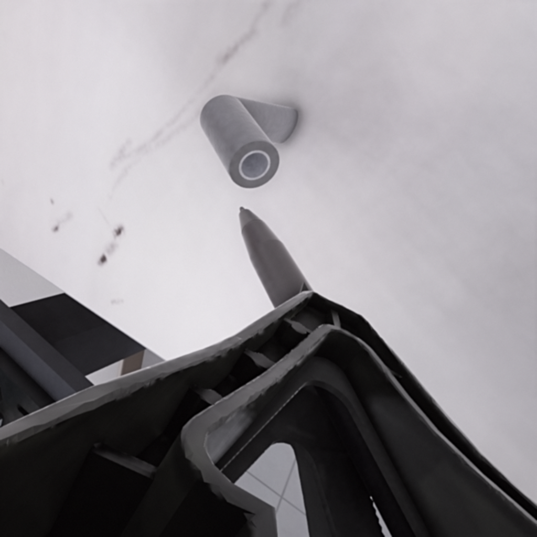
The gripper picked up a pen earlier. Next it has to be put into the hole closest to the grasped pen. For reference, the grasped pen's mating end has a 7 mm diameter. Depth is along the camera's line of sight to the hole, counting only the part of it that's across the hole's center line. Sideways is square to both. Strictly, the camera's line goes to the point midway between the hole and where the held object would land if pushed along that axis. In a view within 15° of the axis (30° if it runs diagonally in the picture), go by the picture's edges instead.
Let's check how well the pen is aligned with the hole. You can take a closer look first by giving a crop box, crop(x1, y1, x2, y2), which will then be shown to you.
crop(130, 90, 330, 290)
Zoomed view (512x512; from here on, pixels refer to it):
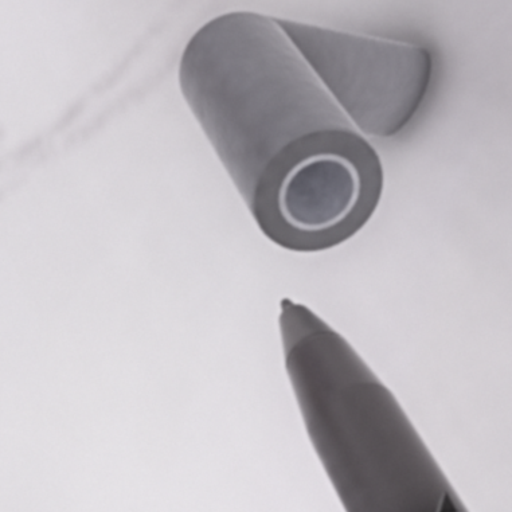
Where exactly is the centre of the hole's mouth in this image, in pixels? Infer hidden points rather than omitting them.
(319, 193)
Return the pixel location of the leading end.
(284, 300)
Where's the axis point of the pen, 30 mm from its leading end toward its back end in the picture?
(385, 475)
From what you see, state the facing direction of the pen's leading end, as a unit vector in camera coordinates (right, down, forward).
[-0.34, -0.61, 0.71]
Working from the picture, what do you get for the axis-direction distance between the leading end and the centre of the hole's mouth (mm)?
11.1 mm
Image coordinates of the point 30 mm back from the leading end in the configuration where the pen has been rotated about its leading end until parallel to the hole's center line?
(390, 488)
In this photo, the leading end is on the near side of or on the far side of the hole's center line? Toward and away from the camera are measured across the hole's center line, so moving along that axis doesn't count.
far side
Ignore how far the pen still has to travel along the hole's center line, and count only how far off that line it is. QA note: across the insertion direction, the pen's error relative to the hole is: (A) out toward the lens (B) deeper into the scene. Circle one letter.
B
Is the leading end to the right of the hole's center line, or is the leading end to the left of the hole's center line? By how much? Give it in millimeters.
left, 9.5 mm
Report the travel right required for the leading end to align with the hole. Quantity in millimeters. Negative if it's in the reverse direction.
9.5
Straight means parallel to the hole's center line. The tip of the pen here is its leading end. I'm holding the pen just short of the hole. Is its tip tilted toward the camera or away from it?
Away from the camera.
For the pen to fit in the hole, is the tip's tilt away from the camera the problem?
Yes
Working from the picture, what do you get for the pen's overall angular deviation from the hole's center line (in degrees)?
4°
